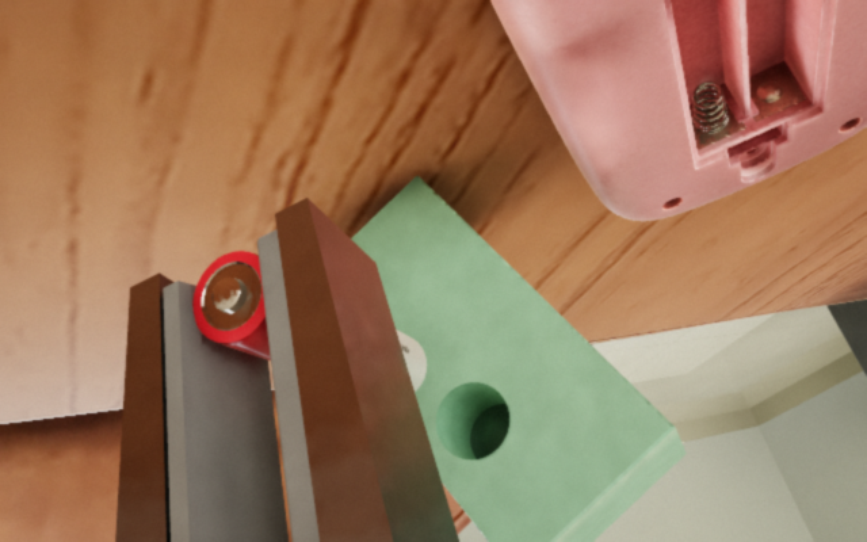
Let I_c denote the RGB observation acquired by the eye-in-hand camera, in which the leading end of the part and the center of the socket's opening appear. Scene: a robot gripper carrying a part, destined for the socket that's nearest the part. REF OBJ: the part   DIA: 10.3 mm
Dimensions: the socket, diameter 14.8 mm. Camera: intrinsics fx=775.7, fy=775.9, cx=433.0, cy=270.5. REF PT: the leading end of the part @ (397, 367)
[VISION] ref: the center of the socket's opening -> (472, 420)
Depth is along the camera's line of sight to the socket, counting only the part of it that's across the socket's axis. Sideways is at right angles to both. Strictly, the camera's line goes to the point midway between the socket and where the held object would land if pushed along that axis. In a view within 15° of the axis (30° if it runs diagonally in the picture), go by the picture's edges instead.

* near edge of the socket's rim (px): (504, 439)
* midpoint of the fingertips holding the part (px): (258, 281)
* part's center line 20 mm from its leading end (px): (336, 341)
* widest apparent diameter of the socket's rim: 78 px
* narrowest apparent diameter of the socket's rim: 73 px
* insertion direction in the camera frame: [0.34, 0.34, 0.88]
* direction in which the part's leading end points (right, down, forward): [0.37, 0.29, 0.89]
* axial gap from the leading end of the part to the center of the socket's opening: 33.8 mm
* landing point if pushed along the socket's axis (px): (464, 407)
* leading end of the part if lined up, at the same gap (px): (406, 383)
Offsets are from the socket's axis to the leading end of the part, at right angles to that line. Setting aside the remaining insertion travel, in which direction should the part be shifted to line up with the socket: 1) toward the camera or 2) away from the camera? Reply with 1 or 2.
1
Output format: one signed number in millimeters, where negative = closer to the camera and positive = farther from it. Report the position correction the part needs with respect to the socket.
-2.7
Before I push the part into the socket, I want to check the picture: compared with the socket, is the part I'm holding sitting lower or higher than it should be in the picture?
higher
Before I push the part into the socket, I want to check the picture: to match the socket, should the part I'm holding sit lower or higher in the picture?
lower
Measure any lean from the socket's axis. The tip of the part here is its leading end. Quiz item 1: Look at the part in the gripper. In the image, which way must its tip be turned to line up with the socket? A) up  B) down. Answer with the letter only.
B
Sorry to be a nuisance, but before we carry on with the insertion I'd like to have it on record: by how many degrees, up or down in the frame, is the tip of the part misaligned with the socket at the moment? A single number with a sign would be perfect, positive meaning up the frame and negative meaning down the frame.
+3°
